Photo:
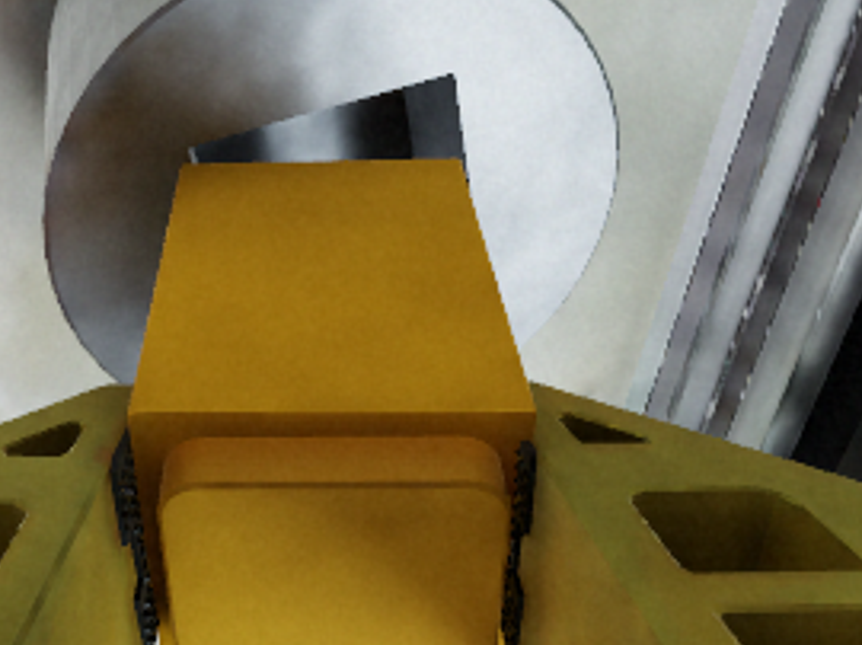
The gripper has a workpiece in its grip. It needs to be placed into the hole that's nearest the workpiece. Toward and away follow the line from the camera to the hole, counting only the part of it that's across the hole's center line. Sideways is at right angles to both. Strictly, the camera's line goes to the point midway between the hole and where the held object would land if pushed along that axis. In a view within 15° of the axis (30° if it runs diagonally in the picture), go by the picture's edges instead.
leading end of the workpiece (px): (321,274)
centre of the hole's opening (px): (346,220)
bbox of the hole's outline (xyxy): [187, 71, 482, 354]
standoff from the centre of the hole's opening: 5 mm
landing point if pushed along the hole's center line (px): (313,251)

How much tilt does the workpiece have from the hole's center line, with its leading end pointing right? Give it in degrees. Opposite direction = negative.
12

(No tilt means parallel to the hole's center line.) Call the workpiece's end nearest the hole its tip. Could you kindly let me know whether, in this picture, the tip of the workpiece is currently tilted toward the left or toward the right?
The tip is tilted toward the right.

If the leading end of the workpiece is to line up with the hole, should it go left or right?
right

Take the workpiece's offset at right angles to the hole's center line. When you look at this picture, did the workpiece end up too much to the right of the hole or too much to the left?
left

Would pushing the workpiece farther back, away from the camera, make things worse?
Yes

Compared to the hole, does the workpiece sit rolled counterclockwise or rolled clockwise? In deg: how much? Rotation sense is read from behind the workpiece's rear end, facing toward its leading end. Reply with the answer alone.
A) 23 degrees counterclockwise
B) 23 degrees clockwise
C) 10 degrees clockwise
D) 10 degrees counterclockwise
C

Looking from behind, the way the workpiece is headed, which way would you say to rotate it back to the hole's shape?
Counterclockwise.

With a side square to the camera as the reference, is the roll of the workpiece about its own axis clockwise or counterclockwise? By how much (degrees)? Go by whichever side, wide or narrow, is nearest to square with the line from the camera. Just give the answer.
1 degree clockwise
